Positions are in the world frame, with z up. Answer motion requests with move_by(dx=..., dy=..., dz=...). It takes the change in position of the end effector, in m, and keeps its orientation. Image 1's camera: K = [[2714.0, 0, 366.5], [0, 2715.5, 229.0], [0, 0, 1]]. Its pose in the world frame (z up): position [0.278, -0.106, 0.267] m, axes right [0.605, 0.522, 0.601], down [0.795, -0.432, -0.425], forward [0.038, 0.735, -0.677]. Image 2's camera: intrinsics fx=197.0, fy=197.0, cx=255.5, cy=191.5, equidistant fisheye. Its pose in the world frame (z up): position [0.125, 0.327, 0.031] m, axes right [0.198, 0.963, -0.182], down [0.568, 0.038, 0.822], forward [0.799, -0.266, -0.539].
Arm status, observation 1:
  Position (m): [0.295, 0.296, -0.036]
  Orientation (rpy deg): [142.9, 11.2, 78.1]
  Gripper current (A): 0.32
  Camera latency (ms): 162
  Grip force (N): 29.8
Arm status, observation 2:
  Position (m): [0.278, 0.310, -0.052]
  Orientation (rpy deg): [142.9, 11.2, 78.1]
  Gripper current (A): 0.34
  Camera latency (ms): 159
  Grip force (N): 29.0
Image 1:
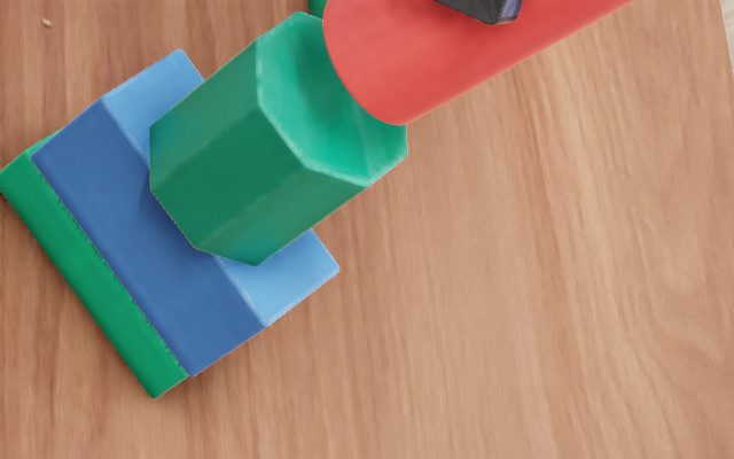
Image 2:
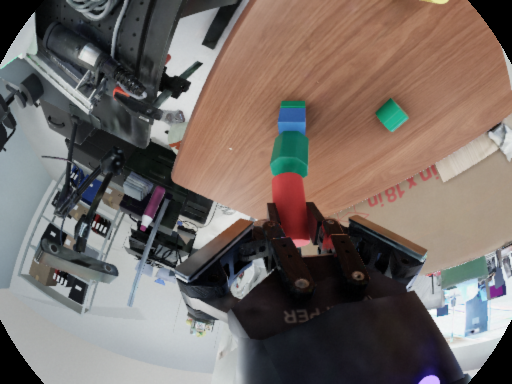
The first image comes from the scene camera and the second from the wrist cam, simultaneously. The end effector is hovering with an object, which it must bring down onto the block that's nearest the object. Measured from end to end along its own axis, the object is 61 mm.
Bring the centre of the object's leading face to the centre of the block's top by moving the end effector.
move_by(dx=0.002, dy=0.000, dz=-0.014)
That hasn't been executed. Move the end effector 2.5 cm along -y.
move_by(dx=0.000, dy=-0.025, dz=0.000)
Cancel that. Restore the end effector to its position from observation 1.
move_by(dx=0.017, dy=-0.014, dz=0.016)
